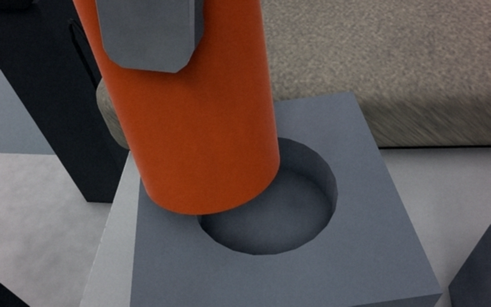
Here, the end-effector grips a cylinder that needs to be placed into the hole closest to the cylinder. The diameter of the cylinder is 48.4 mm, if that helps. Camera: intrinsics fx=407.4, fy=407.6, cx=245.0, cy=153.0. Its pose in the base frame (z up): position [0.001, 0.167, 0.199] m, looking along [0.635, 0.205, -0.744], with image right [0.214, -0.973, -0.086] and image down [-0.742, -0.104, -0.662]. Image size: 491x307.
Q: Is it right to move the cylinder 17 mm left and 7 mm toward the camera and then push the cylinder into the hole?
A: No. That move goes the wrong way. Tilt the cylinder's rear end 13° toward the camera, pivoting on its lower end. Move the cylinder 17 mm right and 7 mm toward the camera. Then push it straight in.
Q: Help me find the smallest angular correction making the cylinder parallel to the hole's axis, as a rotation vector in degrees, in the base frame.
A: [6, -11, 0]
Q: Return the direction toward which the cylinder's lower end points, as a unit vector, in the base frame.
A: [-0.20, -0.11, -0.97]
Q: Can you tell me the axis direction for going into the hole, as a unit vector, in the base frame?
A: [0.00, 0.00, -1.00]
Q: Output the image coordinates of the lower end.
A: (212, 167)
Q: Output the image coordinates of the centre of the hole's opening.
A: (263, 188)
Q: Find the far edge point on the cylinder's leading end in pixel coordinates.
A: (209, 131)
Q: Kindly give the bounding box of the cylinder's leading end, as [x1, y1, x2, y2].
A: [145, 130, 280, 215]
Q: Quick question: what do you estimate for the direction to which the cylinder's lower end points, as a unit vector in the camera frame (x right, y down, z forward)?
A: [0.15, 0.80, 0.58]
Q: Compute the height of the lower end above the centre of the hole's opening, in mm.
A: 8 mm
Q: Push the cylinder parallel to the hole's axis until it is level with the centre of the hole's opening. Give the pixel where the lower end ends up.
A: (215, 181)
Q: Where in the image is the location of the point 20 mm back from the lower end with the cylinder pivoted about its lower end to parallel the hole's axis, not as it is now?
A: (203, 127)
